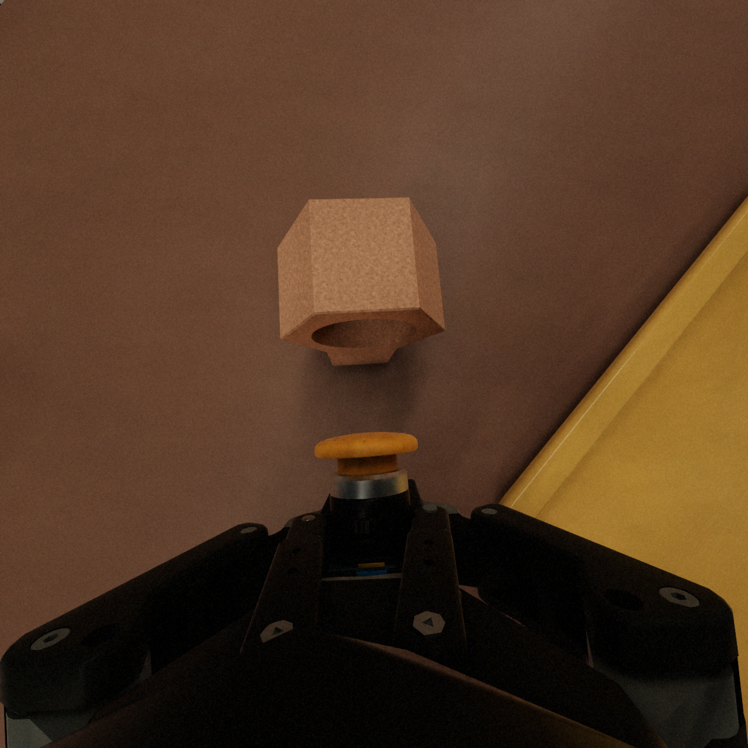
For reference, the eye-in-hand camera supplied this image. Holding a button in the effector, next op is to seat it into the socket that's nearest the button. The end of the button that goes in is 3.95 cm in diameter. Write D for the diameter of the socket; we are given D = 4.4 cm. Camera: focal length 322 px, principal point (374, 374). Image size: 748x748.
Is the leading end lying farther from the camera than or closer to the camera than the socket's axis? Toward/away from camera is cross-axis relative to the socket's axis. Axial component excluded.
closer

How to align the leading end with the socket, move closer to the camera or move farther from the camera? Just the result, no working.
farther

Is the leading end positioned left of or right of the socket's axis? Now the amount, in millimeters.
2.2 mm left

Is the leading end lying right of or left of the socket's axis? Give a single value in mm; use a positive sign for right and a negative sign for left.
-2.2
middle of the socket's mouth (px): (364, 335)
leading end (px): (365, 432)
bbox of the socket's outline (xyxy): [311, 319, 416, 347]
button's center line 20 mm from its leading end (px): (369, 486)
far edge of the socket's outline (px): (364, 347)
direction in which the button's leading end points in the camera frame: [-0.07, -0.98, 0.16]
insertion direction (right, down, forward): [-0.07, -0.99, 0.14]
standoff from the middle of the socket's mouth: 40.0 mm
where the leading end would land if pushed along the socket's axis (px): (358, 332)
